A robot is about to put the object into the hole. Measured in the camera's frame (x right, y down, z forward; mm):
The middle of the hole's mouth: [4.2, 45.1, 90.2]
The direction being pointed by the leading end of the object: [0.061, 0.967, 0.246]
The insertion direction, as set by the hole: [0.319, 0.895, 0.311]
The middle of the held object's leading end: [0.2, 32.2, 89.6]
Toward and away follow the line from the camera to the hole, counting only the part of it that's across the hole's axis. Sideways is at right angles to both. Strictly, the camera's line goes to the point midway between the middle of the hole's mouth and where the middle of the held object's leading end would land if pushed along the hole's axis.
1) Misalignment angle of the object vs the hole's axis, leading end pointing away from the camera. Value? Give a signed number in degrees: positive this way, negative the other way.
-1.0
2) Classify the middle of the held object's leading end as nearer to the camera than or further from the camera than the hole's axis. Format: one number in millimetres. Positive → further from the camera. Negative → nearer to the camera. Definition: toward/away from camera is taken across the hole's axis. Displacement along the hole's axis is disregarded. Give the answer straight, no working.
+3.5
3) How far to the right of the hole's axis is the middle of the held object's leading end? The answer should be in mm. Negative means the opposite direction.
+1.1
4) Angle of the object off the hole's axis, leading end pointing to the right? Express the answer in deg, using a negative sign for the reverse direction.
-15.8
